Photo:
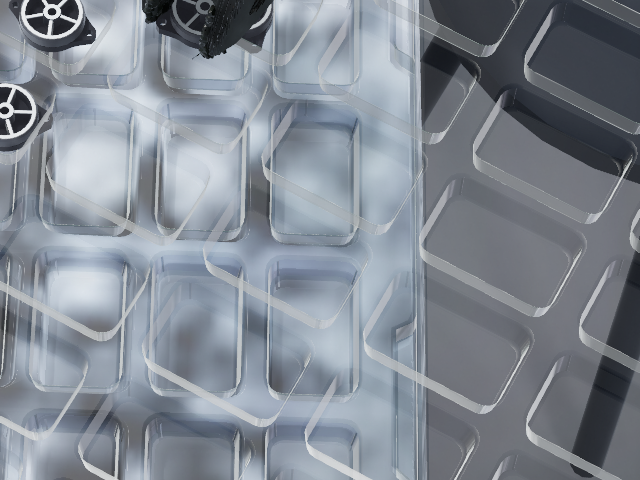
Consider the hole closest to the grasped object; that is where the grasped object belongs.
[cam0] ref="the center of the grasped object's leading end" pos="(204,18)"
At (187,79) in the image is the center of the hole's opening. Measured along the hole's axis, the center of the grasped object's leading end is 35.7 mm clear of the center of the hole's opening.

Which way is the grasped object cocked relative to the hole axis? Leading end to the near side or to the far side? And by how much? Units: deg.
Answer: Far side, 1 degree
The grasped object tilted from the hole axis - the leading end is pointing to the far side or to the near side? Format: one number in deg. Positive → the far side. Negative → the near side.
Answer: +1
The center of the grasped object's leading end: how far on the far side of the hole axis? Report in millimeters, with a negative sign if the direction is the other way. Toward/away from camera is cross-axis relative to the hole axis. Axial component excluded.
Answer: -0.9
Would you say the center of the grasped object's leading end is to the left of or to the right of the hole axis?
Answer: Right
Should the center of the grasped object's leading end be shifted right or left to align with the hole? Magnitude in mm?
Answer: Left, 3.7 mm
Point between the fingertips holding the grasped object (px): (186,31)
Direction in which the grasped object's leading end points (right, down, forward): [-0.06, 0.41, 0.91]
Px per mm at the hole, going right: 3.6
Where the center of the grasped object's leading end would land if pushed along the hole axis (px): (200,83)
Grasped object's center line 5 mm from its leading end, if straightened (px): (205,9)
